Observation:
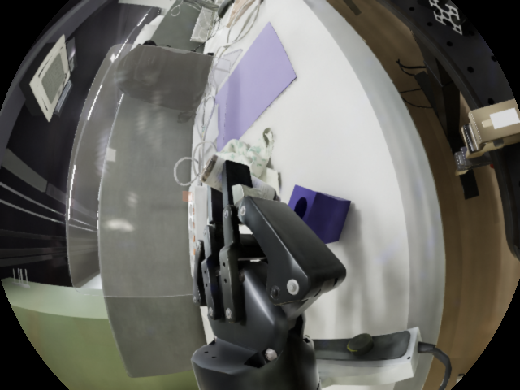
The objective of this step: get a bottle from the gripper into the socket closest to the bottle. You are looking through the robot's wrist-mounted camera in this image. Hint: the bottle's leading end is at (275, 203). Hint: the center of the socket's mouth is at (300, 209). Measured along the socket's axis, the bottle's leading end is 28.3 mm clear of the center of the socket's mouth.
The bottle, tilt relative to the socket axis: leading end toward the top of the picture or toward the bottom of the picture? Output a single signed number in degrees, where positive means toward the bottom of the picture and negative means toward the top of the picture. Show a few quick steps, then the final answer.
Leading end at (275, 203)
50 mm back along its center line: (227, 178)
If it were straight, that would be at (221, 187)
The difference has a component of 10.0 px toward the top of the picture
At about 1.21 px/mm, that's 10.0 / 1.21 = 8.3 mm
Its back end leans asin(8.3 / 50) = 10° that way, so its leading end points toward the bottom of the picture
So: 10
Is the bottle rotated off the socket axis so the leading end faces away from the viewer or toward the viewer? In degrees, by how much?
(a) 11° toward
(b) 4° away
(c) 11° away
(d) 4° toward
c
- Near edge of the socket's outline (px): (306, 210)
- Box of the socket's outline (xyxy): [293, 197, 307, 221]
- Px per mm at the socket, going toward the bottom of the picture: 1.0
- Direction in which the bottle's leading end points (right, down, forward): [0.79, 0.42, 0.44]
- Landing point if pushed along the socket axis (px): (301, 211)
